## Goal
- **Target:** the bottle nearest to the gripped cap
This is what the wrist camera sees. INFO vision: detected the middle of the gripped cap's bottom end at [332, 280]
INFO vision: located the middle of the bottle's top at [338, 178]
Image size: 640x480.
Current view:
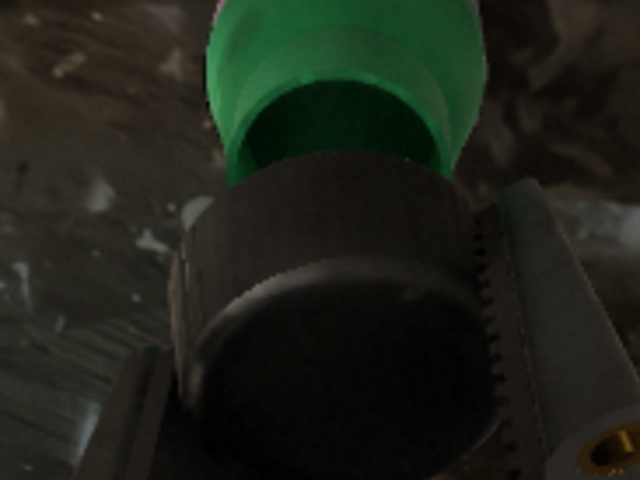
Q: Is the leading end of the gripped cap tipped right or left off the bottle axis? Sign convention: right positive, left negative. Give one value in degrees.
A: -9.3
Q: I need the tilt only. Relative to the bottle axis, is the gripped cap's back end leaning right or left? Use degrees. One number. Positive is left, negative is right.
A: -9.3
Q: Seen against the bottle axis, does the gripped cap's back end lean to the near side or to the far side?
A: far side
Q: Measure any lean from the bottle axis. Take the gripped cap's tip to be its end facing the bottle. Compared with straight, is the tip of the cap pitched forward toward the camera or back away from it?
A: The tip is pitched forward toward the camera.
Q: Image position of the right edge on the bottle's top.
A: [453, 185]
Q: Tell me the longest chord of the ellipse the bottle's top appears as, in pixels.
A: 228 px
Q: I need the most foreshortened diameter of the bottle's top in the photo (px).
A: 209 px
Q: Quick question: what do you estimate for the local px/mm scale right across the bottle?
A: 8.1
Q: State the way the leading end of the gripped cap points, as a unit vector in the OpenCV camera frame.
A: [-0.11, -0.69, 0.71]
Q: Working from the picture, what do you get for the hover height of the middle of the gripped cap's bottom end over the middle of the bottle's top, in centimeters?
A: 2.97 cm
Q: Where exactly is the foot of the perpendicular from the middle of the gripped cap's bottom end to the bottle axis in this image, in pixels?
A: [332, 281]
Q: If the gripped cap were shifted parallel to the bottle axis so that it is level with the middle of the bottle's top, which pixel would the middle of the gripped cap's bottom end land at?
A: [339, 177]
